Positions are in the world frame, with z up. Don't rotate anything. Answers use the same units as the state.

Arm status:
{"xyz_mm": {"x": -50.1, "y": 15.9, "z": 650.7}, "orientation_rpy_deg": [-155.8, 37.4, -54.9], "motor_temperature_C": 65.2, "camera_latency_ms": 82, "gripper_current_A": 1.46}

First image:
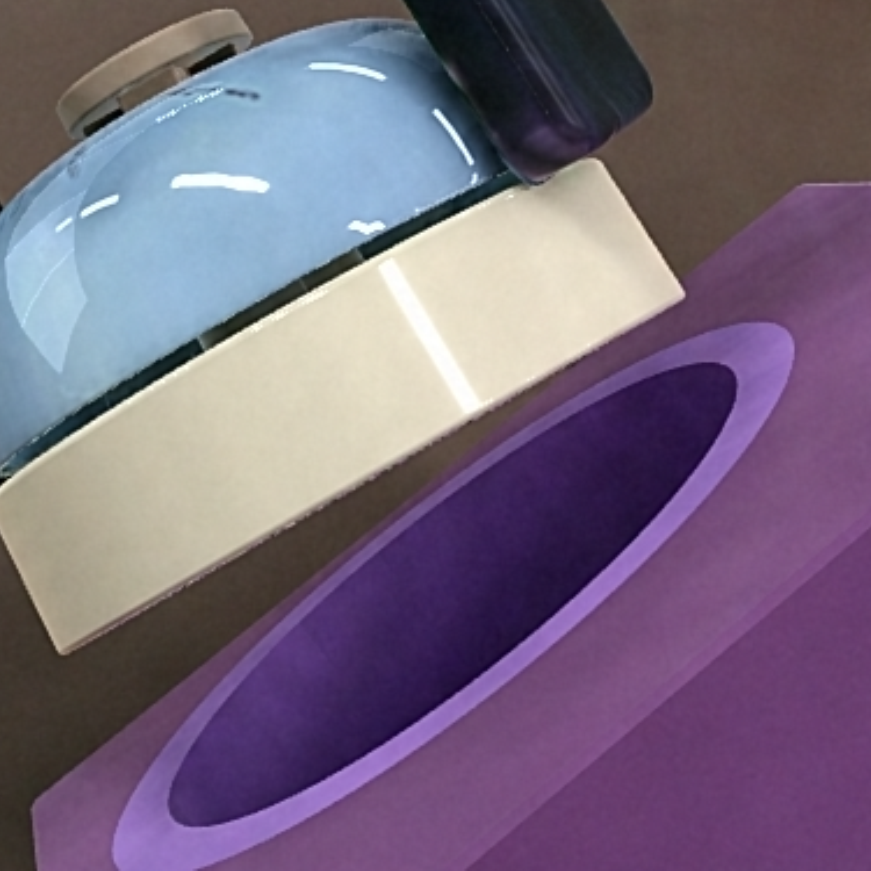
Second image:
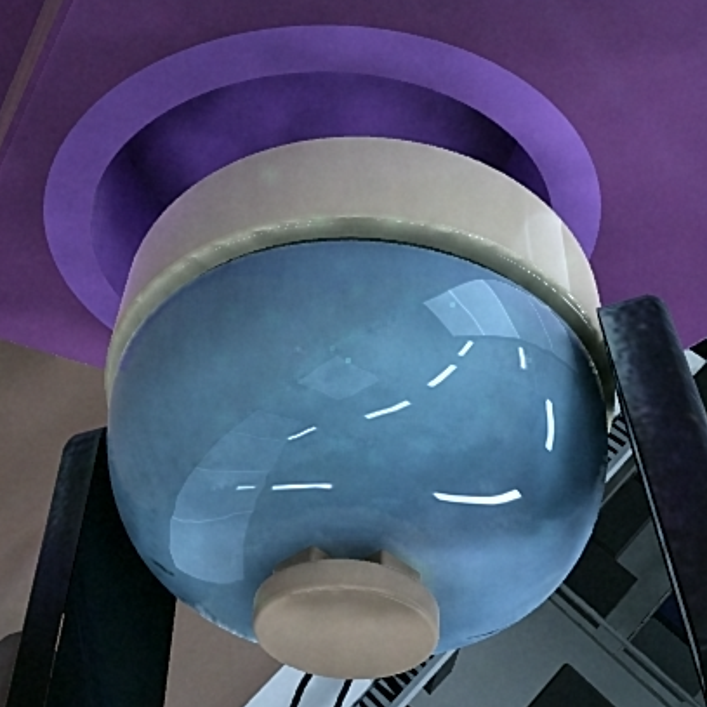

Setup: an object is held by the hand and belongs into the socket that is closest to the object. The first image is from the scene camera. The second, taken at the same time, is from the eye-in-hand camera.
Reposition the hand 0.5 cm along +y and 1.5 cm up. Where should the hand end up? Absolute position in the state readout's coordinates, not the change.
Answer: {"x": -50.1, "y": 20.9, "z": 665.7}
